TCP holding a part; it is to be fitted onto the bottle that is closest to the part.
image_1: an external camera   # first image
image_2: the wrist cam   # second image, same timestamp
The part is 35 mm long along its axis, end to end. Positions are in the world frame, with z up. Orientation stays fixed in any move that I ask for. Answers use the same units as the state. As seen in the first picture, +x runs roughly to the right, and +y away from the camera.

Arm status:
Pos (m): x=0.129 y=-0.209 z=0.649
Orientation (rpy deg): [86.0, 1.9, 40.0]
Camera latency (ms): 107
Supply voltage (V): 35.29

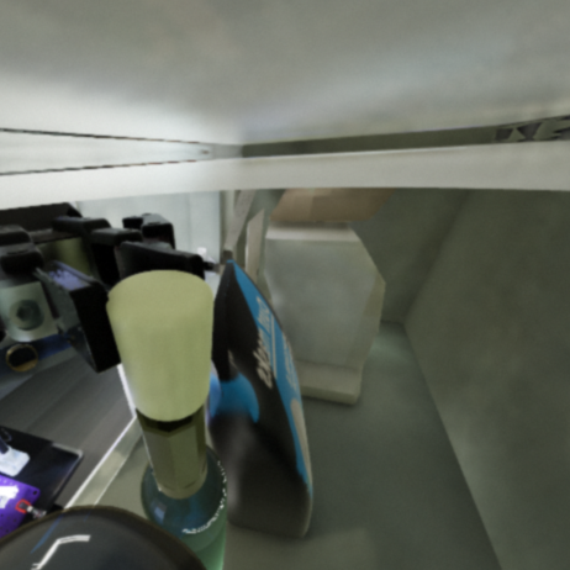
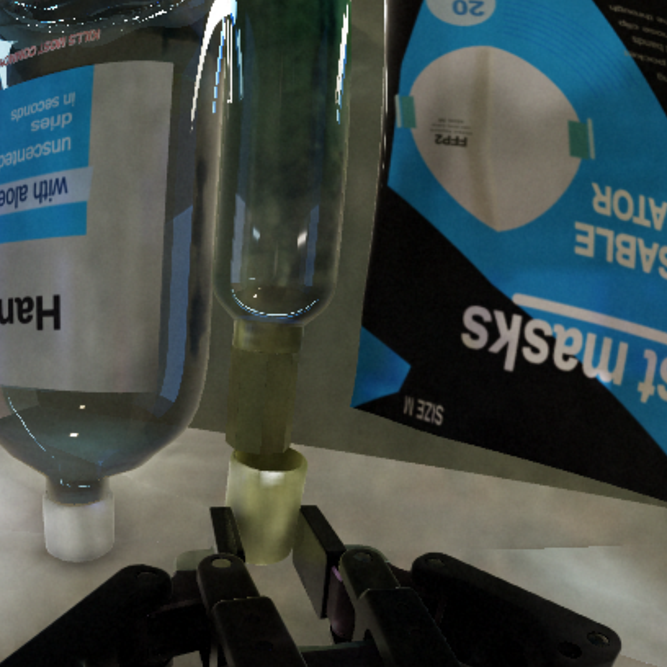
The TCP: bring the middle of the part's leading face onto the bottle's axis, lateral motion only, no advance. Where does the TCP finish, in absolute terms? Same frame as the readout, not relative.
x=0.129 y=-0.214 z=0.649
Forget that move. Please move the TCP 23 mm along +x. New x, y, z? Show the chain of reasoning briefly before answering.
Now at x=0.129 y=-0.209 z=0.649
Move by x=0.023 y=0.000 z=0.000
x: 0.129 + 0.023 = 0.152
y: -0.209 + 0.000 = -0.209
z: 0.649 + 0.000 = 0.649
Final answer: x=0.152 y=-0.209 z=0.649
